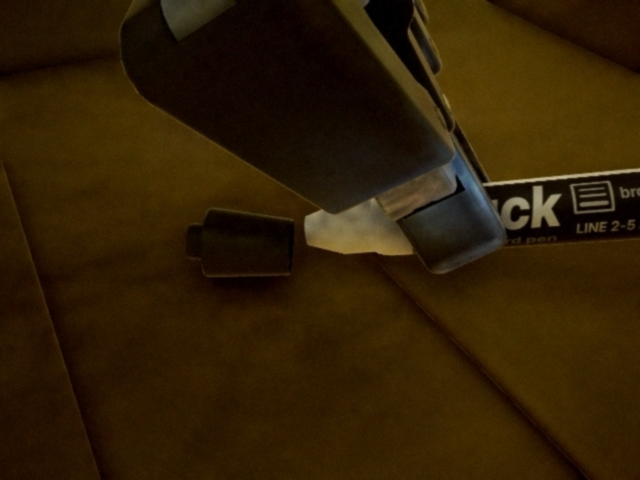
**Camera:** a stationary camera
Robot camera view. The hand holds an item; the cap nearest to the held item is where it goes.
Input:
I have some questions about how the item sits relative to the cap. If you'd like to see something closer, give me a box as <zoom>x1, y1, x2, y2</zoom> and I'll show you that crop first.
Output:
<zoom>240, 130, 400, 290</zoom>
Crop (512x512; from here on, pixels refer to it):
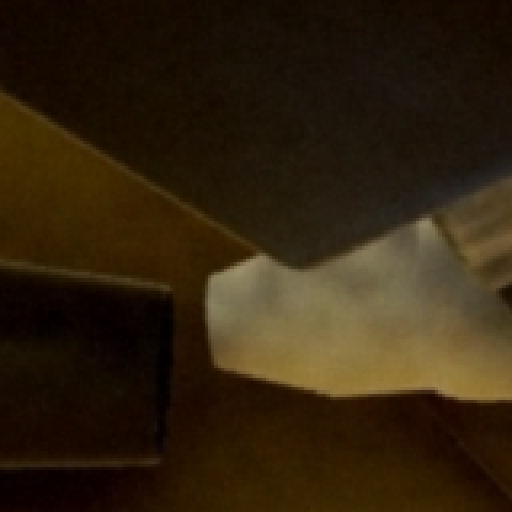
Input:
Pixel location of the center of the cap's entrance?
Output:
(161, 374)
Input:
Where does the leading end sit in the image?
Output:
(215, 322)
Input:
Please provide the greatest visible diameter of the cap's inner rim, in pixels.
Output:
171
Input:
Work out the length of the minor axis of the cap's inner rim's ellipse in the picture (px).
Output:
14
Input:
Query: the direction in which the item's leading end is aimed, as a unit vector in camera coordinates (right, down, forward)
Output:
[-0.99, 0.08, 0.15]
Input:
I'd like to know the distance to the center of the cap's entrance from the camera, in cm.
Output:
16.9 cm
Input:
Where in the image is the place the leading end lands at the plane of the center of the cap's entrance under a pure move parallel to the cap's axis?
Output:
(167, 319)
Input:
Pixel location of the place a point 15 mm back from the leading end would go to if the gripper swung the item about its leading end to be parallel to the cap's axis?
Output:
(387, 332)
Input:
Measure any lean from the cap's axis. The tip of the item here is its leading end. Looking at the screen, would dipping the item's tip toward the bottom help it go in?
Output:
No
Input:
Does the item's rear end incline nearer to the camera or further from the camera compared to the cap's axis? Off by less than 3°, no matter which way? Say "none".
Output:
Nearer
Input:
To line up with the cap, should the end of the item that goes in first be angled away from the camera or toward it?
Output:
toward
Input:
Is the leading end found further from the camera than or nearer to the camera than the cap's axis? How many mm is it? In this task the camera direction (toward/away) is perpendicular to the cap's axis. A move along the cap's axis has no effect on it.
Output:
Can't tell exactly from this view: somewhere between 3.0 mm nearer and 12.0 mm further. A closer look or another angle would help.
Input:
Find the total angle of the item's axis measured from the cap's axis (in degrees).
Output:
10.5
